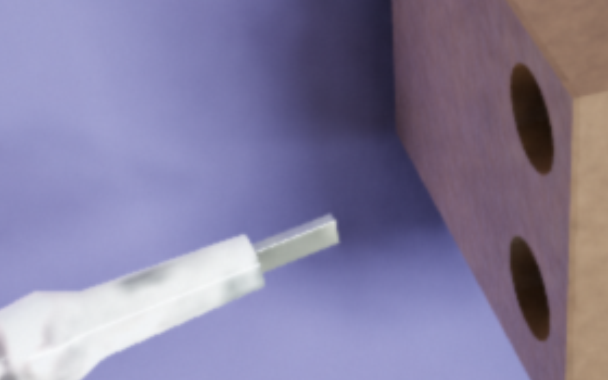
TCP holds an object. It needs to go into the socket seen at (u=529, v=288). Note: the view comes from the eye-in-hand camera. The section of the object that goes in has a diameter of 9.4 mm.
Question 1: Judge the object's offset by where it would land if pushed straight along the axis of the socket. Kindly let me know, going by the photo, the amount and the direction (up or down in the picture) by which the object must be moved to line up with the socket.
Down, 9.7 mm
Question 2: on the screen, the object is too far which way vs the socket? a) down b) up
b
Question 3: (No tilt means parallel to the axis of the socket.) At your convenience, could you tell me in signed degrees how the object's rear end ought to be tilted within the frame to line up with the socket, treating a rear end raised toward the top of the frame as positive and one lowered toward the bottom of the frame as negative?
+8°
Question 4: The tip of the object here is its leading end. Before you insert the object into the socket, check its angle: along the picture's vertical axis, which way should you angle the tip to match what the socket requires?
Down
